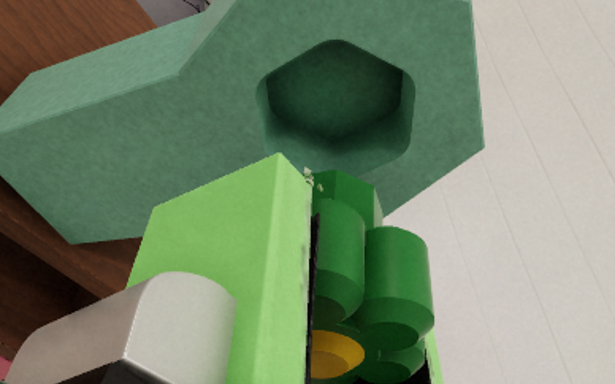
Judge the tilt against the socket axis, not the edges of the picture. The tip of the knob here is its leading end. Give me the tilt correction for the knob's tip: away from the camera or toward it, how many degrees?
Away from the camera, 3°
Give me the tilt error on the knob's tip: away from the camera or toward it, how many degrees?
Toward the camera, 3°
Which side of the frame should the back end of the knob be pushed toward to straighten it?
Right
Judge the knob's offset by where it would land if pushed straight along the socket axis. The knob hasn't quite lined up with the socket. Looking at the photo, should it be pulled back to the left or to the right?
It should be pulled back to the right.
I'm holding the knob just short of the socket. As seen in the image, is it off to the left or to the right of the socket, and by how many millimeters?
To the left, 1.9 mm
